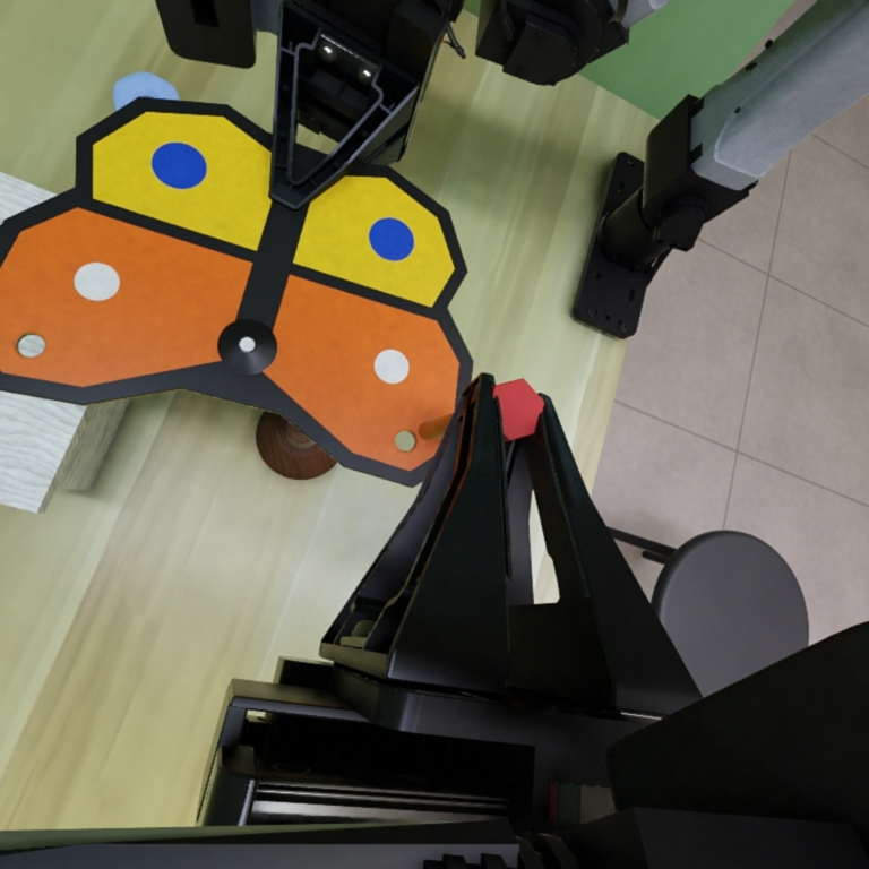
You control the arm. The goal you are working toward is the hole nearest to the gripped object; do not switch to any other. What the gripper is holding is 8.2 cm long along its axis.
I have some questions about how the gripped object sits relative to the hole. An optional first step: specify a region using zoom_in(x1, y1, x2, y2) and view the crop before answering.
zoom_in(370, 370, 490, 490)
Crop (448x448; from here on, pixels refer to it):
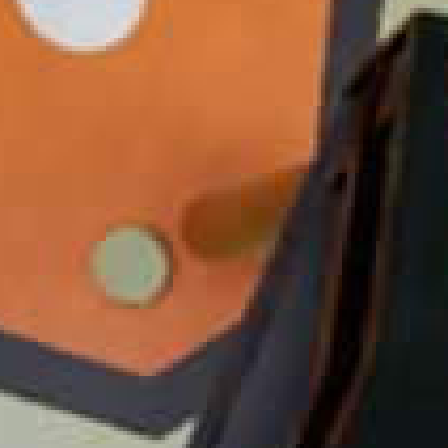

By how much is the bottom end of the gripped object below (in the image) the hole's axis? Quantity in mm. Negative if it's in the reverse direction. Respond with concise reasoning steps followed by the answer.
Leading end at x=210, y=228, hole at x=133, y=264
Gap along the axis ≈ 20.8 mm
Pushed straight in, it lands at x=168, y=252
Its miss has a component of 12.9 px up in the image
Scale that way ≈ 8.13 px/mm
Offset = 12.9 / 8.13 = 1.6 mm
Final answer: -1.6

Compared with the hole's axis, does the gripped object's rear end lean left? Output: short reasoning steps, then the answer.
Leading end at x=210, y=228
20 mm back along its center line: x=267, y=214
If it were straight, that would be at x=259, y=201
The difference has a component of 8.4 px right
At about 9.48 px/mm, that's 8.4 / 9.48 = 0.9 mm
Its rear end leans asin(0.9 / 20) = 3° that way, so its leading end points left
Final answer: No

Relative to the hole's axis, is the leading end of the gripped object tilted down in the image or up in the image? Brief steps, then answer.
Leading end at x=210, y=228
20 mm back along its center line: x=267, y=214
If it were straight, that would be at x=259, y=201
The difference has a component of 13.2 px down in the image
At about 9.73 px/mm, that's 13.2 / 9.73 = 1.4 mm
Its rear end leans asin(1.4 / 20) = 4° that way, so its leading end points up in the image
Final answer: Up
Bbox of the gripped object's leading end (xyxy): [176, 193, 244, 264]
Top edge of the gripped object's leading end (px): x=211, y=193
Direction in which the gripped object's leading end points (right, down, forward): [-0.30, 0.06, 0.95]
